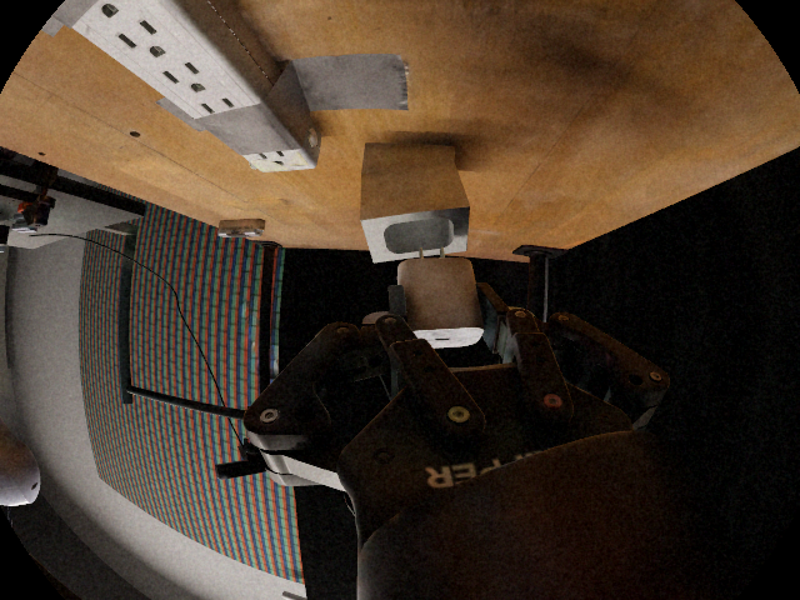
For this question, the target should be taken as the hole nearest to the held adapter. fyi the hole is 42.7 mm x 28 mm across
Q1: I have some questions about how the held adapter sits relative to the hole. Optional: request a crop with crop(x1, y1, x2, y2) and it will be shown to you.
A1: crop(370, 160, 580, 370)
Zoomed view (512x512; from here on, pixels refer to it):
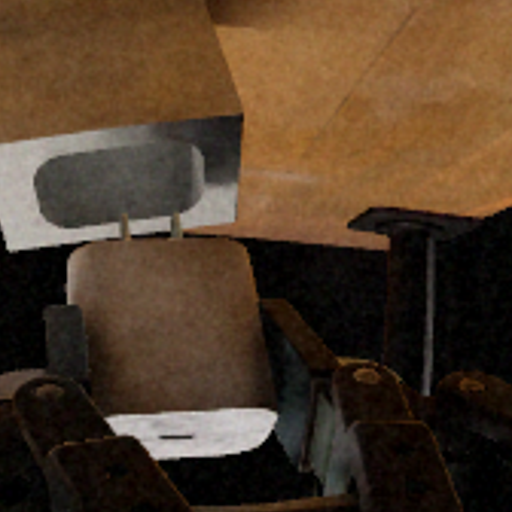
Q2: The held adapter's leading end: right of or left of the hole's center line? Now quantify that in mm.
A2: right, 5.7 mm
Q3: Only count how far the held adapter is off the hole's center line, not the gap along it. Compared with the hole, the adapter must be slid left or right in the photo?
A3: Left
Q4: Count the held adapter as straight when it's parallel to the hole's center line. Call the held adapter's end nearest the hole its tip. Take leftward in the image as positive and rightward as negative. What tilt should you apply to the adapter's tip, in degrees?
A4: 2°
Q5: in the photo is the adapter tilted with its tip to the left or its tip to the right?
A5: right
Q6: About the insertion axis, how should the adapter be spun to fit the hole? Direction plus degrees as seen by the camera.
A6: CCW 8°
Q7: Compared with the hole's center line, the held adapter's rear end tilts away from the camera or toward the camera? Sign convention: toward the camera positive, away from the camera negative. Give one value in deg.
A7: -3
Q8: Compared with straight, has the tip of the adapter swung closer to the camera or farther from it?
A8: closer
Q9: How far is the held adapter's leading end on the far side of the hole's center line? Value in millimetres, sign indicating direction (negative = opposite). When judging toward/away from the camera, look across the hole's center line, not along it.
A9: 1.7
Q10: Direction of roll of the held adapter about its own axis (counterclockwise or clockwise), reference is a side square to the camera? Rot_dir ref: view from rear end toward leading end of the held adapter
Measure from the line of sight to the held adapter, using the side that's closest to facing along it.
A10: clockwise
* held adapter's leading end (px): [148, 217]
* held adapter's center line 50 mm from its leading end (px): [173, 404]
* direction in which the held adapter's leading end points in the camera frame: [-0.05, -0.88, 0.47]
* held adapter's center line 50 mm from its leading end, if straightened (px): [180, 397]
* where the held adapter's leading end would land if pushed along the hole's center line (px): [143, 187]
